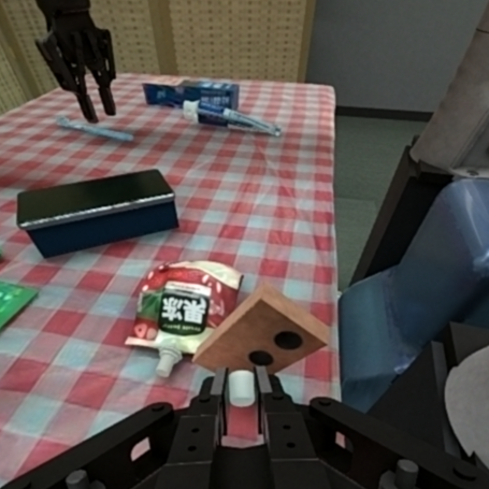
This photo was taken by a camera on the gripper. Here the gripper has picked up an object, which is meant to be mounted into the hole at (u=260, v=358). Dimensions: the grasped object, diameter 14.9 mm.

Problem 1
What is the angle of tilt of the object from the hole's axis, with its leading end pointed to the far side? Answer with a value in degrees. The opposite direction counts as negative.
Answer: -2.4
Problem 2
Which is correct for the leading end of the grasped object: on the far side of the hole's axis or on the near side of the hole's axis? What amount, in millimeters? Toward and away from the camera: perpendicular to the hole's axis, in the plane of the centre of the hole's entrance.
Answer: near side, 9.2 mm
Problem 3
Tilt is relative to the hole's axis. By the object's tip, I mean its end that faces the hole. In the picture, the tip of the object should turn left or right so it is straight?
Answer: right
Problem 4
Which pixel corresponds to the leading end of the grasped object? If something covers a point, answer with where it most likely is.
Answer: [241, 376]
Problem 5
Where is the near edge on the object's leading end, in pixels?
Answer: [242, 370]
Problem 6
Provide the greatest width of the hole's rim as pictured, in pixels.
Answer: 24 px
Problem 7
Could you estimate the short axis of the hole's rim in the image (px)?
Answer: 14 px
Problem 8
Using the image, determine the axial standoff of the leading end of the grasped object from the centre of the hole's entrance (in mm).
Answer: 22.0 mm
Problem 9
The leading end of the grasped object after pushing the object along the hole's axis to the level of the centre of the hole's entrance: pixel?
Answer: [248, 347]
